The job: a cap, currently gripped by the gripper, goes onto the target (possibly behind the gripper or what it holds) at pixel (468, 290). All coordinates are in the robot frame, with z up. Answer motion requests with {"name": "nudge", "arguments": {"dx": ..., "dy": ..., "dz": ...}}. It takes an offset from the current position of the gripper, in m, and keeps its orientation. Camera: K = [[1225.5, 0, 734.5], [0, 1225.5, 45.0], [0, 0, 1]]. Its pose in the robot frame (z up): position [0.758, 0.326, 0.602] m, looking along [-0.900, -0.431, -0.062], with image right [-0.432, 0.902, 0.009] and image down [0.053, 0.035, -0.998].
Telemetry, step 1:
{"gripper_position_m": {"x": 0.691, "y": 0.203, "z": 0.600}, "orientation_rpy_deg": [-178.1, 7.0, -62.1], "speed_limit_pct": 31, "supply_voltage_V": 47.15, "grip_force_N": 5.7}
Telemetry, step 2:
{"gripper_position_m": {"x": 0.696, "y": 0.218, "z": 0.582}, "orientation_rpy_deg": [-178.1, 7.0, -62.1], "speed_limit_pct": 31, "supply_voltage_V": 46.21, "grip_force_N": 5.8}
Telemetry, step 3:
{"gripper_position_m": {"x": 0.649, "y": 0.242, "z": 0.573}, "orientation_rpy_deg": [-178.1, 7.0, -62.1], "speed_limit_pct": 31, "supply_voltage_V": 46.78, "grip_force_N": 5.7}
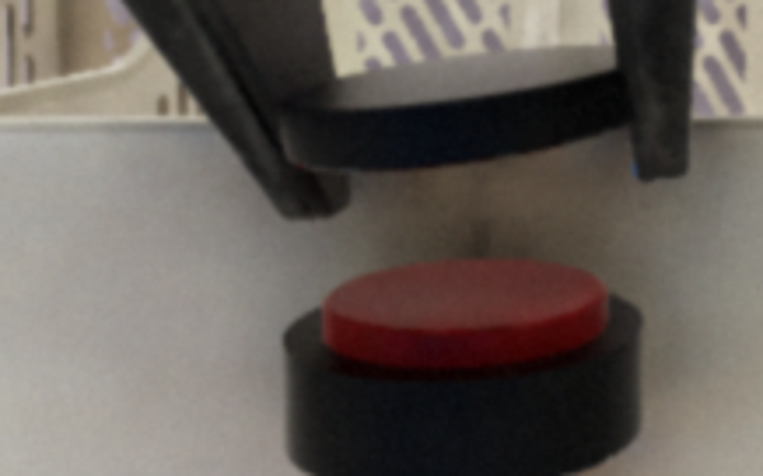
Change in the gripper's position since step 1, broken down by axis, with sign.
{"x": -0.042, "y": 0.039, "z": -0.027}
